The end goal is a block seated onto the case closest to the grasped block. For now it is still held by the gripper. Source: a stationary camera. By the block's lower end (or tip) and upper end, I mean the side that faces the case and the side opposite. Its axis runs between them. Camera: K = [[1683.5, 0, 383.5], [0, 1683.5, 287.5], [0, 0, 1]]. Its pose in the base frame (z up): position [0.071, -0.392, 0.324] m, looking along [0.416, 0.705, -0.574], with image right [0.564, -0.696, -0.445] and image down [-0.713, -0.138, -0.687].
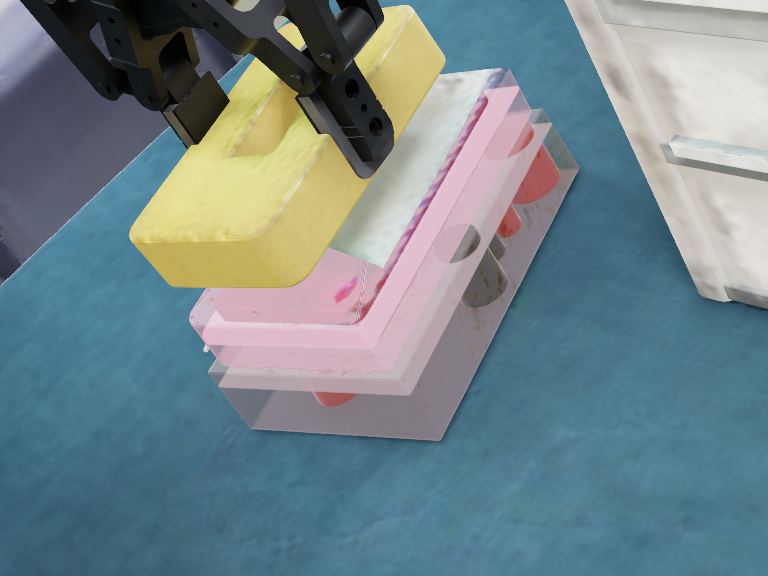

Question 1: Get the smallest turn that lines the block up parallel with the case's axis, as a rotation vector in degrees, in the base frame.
[4, 2, 0]
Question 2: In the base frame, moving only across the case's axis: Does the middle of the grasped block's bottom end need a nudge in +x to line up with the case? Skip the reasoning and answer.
Yes
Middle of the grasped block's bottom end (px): x=309, y=171
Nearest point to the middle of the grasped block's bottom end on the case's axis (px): x=327, y=163
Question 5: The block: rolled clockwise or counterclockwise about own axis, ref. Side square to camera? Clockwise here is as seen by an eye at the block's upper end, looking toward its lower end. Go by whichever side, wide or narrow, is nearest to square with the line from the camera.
Counterclockwise
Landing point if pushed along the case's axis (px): x=328, y=200
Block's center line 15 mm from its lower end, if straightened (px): x=288, y=139
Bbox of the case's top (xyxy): [177, 64, 510, 328]
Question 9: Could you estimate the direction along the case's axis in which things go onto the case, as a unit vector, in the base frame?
[0.00, 0.00, -1.00]
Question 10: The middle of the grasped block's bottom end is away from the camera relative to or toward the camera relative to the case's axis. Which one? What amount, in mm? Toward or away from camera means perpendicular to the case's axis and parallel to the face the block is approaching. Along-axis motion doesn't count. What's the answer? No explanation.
Away, 2.6 mm
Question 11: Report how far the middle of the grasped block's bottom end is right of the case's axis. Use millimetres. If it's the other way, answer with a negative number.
-6.9
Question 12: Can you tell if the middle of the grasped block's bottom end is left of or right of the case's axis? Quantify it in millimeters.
Left, 6.9 mm
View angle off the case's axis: 58°
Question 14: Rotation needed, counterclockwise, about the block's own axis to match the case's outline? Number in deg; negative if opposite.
+4
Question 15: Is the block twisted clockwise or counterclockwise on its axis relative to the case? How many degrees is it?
Clockwise, 4°
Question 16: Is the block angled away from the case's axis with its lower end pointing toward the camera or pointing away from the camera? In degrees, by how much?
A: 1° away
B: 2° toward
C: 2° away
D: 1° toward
B
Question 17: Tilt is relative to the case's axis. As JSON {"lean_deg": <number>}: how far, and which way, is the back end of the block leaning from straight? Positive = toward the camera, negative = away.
{"lean_deg": -2}
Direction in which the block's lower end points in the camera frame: [0.51, 0.67, 0.54]
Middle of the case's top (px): x=346, y=192
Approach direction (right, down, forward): [0.45, 0.69, 0.57]
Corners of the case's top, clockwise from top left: x=336, y=82, x=510, y=64, x=359, y=328, x=177, y=325
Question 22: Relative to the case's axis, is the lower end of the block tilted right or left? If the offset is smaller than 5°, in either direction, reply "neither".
neither
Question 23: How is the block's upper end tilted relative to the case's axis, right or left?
Left
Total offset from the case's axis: 7.3 mm
